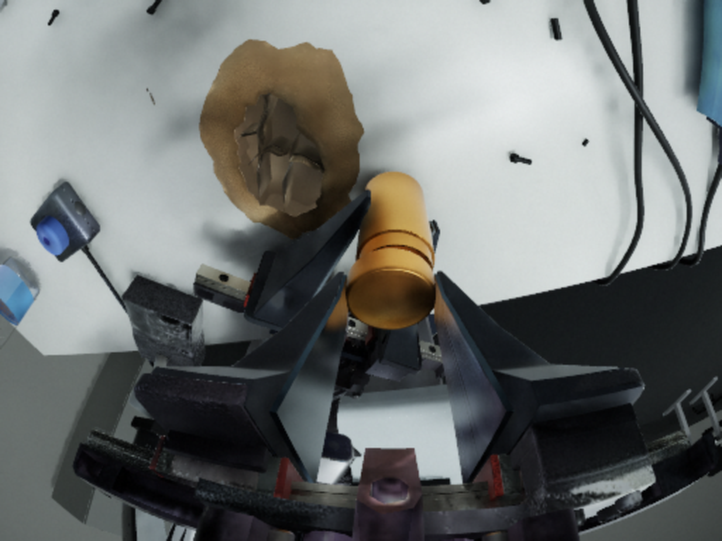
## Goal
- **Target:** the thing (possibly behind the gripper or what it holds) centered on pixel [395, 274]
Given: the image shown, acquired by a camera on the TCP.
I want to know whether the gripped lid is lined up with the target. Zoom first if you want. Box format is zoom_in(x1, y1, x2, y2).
zoom_in(300, 200, 460, 360)
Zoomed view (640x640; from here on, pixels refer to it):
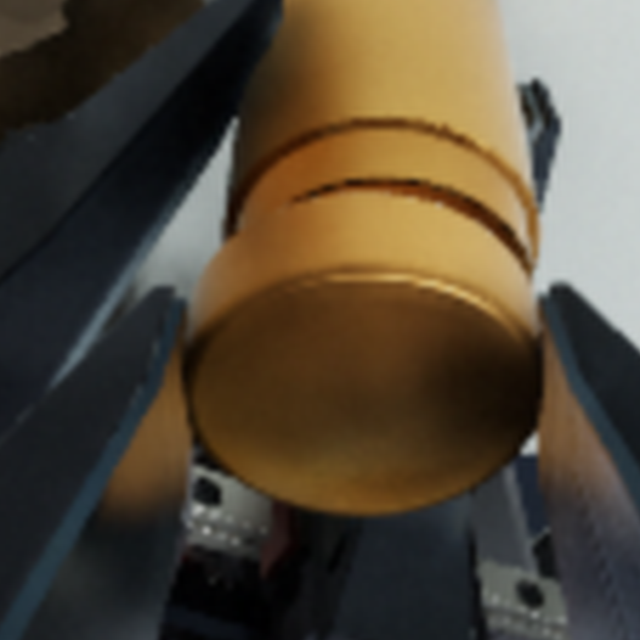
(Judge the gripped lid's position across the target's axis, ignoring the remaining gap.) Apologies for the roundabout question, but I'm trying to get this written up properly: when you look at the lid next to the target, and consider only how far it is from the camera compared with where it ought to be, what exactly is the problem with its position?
It's too close to the camera
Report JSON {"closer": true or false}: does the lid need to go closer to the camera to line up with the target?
{"closer": false}
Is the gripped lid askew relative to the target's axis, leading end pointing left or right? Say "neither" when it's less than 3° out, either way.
neither
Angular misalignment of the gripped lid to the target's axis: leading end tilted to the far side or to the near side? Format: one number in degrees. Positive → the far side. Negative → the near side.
+2
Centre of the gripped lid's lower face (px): [363, 329]
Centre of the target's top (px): [382, 296]
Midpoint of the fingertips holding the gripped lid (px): [362, 326]
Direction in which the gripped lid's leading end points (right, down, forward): [0.06, -0.65, 0.75]
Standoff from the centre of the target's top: 6.3 mm
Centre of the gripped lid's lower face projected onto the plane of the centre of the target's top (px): [362, 285]
